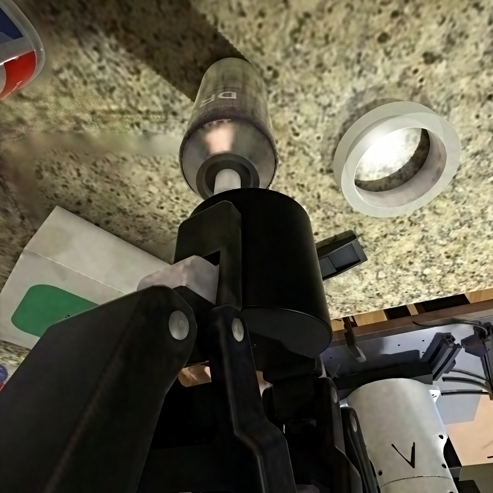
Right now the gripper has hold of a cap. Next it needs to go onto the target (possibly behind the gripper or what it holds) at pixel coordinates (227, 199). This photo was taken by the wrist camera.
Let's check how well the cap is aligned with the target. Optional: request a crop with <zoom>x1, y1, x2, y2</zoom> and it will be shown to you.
<zoom>180, 150, 350, 320</zoom>
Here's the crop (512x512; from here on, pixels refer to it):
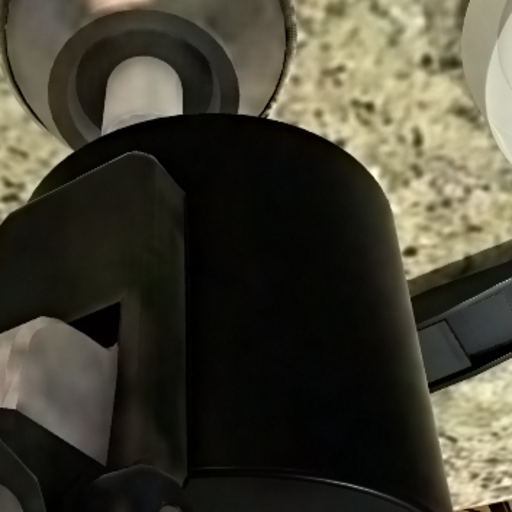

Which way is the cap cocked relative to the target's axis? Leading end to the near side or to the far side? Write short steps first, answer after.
Leading end at [206, 256]
30 mm back along its center line: [214, 448]
If it were straight, that would be at [212, 422]
The difference has a component of 29.0 px to the far side
At about 5.67 px/mm, that's 29.0 / 5.67 = 5.1 mm
Its back end leans asin(5.1 / 30) = 10° that way, so its leading end points to the near side
Answer: Near side

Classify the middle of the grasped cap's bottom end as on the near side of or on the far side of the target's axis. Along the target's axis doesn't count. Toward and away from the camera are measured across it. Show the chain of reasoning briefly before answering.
Leading end at [206, 256], target at [141, 148]
Gap along the axis ≈ 16.6 mm
Pushed straight on, it lands at [204, 186]
Its miss has a component of 37.4 px to the far side
Scale that way ≈ 5.66 px/mm
Offset = 37.4 / 5.66 = 6.6 mm
Answer: Far side

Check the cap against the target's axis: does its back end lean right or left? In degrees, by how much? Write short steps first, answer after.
Leading end at [206, 256]
30 mm back along its center line: [214, 448]
If it were straight, that would be at [212, 422]
The difference has a component of 3.3 px right
At about 8.63 px/mm, that's 3.3 / 8.63 = 0.4 mm
Its back end leans asin(0.4 / 30) = 1° that way, so its leading end points left
Answer: Right, 1 degree

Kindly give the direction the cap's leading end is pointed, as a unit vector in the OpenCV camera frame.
[-0.03, -0.78, 0.63]

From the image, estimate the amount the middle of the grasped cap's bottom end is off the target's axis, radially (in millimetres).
11.4 mm
